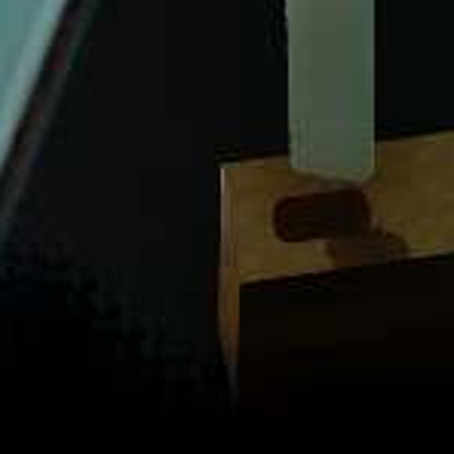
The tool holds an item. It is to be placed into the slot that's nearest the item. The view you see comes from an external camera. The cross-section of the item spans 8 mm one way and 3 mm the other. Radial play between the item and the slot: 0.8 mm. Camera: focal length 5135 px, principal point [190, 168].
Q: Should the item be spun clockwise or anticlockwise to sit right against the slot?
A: anticlockwise
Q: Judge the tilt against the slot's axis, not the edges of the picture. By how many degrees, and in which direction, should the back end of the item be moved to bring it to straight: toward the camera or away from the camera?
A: 15°, toward the camera
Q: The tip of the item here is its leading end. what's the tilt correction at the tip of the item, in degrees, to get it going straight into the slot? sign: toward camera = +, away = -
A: -15°
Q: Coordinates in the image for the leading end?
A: [332, 164]
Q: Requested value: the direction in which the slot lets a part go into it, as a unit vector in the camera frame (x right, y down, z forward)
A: [0.00, 0.26, 0.96]
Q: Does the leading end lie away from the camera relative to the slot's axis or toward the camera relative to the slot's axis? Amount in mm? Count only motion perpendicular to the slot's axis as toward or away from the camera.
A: Away, 4 mm
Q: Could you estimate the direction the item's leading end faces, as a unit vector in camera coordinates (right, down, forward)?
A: [0.03, 0.51, 0.86]
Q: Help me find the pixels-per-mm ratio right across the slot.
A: 10.4
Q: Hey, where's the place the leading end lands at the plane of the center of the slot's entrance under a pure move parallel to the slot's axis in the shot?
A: [331, 173]
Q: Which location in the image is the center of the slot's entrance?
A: [321, 215]
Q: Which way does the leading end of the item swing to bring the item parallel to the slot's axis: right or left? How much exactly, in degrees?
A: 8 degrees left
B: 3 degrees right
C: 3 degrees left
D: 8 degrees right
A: C
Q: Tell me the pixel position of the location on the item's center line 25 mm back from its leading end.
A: [330, 25]
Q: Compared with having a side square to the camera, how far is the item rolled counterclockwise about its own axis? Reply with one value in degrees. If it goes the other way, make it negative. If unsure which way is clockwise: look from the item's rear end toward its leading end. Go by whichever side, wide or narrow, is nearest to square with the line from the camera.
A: -12
